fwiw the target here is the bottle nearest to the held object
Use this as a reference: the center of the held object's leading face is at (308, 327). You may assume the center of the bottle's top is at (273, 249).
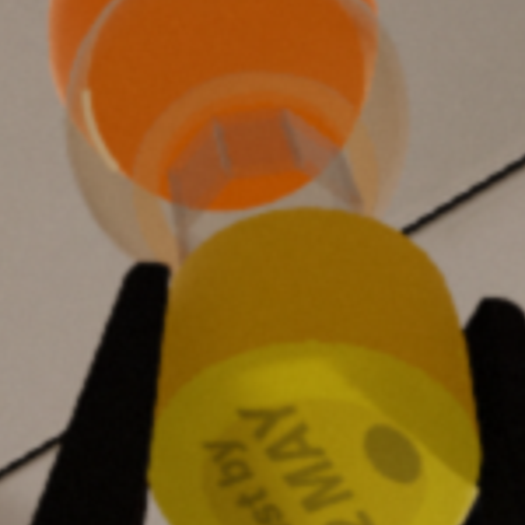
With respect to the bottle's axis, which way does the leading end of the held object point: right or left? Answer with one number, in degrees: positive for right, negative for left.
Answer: 10
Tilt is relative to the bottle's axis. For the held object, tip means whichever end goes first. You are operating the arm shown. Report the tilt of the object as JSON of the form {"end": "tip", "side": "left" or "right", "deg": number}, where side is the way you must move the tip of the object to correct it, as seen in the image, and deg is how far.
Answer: {"end": "tip", "side": "left", "deg": 10}
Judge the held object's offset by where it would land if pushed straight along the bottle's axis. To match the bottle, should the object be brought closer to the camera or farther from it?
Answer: Farther
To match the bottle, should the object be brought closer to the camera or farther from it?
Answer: Farther
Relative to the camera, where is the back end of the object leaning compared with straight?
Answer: Away from the camera
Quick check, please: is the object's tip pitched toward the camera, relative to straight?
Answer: Yes
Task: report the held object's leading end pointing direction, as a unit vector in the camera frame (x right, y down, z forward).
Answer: [0.04, -0.45, 0.89]
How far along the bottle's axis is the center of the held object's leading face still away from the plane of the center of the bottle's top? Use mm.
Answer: 25.3 mm
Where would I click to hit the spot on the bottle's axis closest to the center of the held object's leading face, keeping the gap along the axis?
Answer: (309, 377)
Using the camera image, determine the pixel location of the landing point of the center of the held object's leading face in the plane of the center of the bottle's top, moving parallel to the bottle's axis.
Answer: (271, 205)
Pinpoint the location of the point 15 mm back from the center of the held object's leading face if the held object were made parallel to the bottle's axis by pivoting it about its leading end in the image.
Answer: (336, 424)
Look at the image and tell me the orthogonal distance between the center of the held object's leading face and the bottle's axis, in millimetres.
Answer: 5.5 mm
